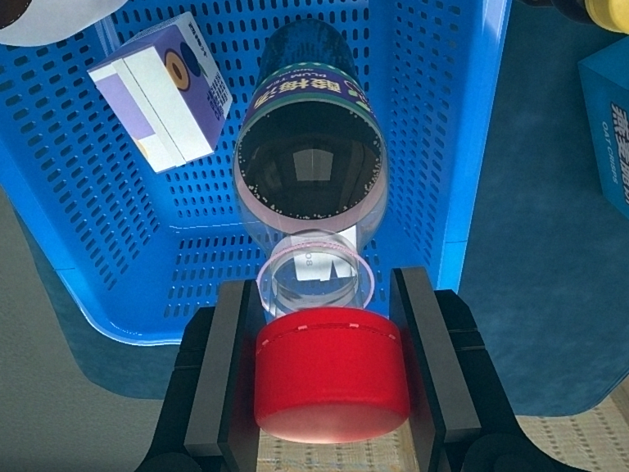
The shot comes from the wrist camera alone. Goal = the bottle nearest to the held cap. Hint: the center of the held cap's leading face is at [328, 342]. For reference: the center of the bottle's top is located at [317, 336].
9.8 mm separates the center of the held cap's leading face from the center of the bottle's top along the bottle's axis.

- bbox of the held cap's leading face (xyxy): [257, 306, 399, 369]
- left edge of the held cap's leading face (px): [257, 345]
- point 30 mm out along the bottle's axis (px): [322, 462]
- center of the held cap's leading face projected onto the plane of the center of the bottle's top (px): [326, 307]
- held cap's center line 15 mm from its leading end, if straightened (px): [332, 407]
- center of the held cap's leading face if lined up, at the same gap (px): [318, 371]
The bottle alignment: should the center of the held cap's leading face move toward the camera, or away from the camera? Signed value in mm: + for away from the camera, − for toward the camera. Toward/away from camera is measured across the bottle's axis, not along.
+11
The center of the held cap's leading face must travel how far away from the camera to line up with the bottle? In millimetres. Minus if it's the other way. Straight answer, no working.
+11
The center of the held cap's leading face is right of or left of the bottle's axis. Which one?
right
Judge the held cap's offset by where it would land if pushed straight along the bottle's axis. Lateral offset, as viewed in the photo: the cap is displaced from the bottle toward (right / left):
Right
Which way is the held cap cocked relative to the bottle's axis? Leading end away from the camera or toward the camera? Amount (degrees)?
toward, 13°
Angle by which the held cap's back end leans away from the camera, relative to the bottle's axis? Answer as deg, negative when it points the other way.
+13
